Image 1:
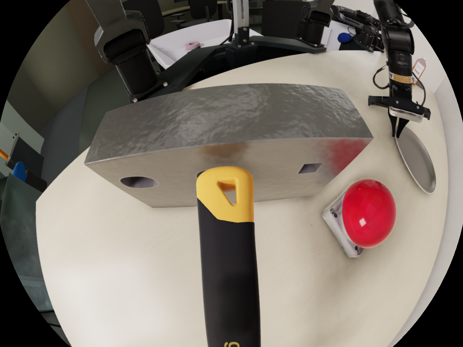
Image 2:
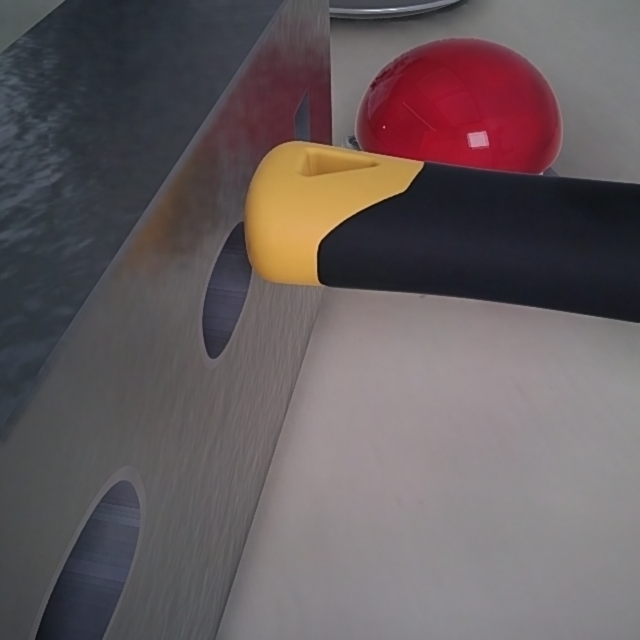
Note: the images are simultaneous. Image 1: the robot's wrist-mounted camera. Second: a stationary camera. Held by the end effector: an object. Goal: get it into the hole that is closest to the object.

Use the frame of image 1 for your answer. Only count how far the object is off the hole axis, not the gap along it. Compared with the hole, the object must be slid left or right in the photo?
Left

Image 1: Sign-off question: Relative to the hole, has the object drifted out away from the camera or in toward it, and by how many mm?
In toward the camera, 20.8 mm

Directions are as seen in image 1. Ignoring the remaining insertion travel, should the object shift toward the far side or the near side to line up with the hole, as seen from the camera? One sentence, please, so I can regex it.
It should shift toward the far side.

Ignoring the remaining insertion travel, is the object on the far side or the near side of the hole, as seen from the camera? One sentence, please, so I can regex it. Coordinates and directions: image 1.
It is on the near side.
